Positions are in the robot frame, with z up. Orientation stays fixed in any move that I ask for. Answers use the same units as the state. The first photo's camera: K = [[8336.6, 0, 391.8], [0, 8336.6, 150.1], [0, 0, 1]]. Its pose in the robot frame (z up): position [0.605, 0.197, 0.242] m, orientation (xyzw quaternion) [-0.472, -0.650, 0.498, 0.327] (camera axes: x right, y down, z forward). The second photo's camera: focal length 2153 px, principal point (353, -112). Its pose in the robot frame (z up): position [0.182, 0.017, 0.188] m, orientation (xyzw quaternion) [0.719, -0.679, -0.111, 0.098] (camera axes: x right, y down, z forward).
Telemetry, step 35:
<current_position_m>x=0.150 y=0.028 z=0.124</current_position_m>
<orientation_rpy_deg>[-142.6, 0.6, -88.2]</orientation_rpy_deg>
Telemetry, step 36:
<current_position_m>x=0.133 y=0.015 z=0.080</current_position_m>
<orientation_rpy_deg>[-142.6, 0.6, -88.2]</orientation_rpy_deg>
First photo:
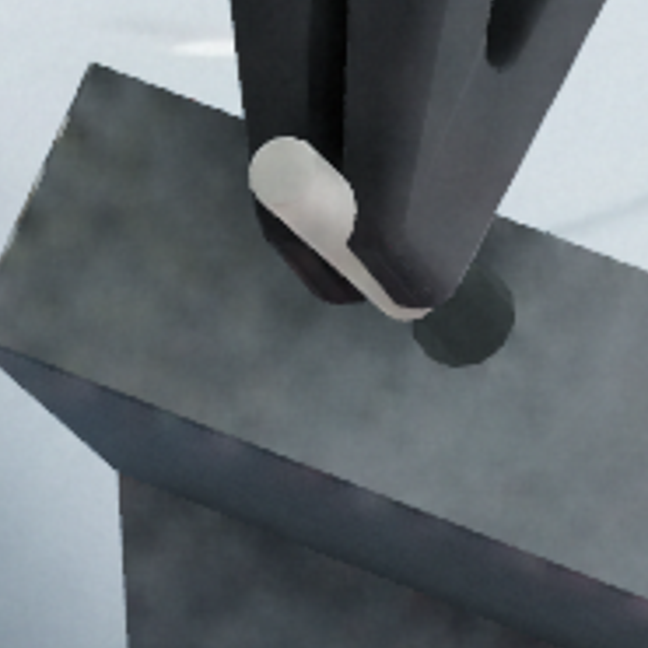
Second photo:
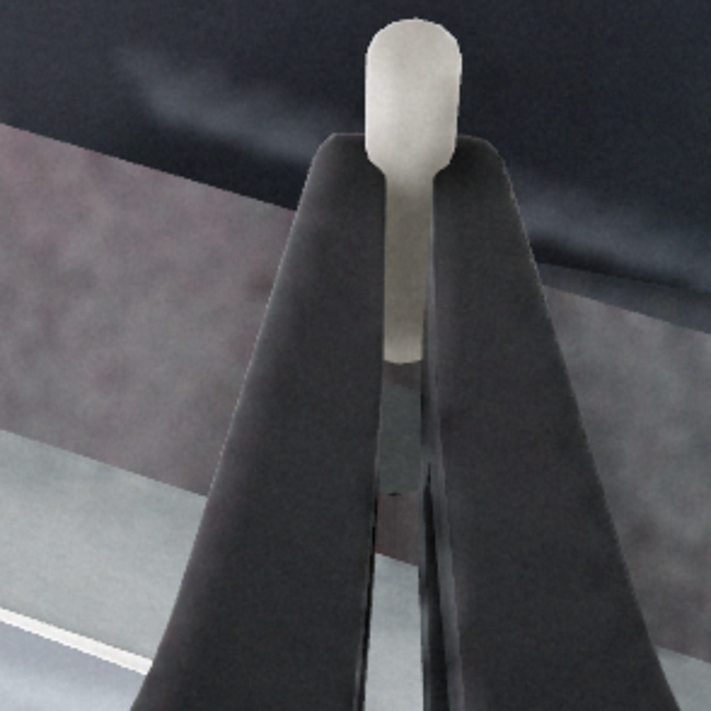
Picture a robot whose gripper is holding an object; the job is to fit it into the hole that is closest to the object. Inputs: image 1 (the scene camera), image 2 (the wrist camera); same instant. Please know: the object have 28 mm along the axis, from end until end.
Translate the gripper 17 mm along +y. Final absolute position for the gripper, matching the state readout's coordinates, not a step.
x=0.133 y=0.032 z=0.080
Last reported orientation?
[-142.6, 0.6, -88.2]
